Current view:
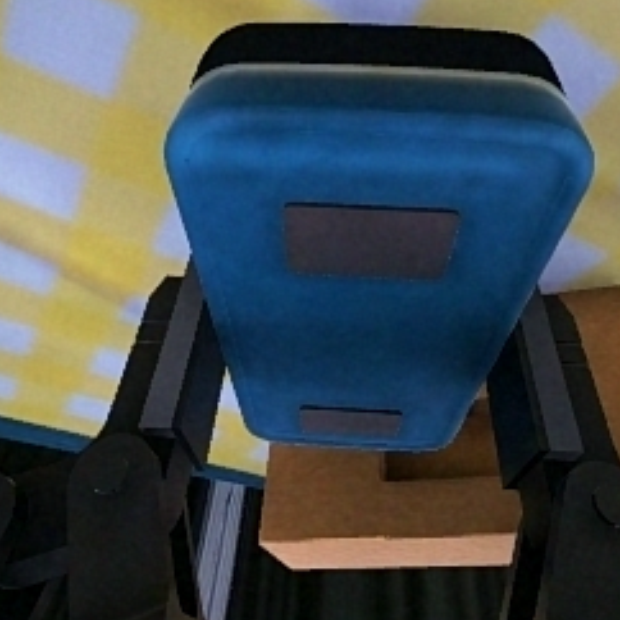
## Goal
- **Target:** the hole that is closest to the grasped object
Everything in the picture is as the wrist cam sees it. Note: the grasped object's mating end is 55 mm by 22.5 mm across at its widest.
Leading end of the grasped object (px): (348, 408)
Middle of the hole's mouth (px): (465, 436)
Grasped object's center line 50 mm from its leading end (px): (356, 319)
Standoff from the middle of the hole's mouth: 29 mm
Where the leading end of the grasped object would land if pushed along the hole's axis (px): (367, 447)
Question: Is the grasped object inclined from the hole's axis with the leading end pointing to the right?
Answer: No
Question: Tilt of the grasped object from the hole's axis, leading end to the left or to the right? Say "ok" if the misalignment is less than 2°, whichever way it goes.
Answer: Left
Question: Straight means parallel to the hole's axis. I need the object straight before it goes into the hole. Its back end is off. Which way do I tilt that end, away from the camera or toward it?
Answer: Away from the camera.
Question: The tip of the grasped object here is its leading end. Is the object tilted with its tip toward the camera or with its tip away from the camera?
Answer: It's tilted 6.3° with its tip away from the camera.
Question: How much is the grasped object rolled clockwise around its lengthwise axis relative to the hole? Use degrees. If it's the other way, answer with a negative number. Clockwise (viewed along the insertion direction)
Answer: 1.8
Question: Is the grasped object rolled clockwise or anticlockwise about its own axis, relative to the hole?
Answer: Clockwise
